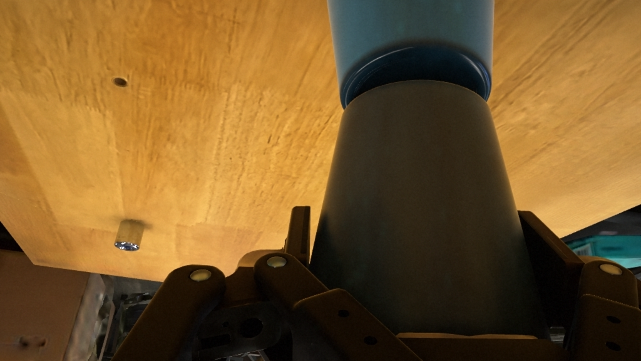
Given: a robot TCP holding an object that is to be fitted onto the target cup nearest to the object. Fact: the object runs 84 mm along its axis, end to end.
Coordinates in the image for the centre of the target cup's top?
[413, 101]
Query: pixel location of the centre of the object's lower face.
[413, 119]
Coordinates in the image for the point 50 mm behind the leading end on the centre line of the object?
[415, 249]
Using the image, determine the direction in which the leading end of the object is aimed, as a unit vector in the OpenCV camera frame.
[0.06, -0.93, 0.37]
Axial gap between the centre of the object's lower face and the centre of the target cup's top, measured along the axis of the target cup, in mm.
3.9 mm
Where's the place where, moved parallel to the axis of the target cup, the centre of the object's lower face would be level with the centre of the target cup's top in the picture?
[413, 111]
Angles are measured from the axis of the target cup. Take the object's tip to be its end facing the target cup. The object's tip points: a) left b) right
b
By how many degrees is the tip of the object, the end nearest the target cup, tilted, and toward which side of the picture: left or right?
2° to the right
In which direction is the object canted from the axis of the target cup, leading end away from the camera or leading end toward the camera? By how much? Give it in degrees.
toward, 6°
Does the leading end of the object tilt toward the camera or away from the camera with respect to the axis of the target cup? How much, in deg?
toward, 6°
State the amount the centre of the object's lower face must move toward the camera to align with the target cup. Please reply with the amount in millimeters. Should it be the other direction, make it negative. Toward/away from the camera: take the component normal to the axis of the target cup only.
6.1
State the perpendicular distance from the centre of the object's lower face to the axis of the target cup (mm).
6.1 mm
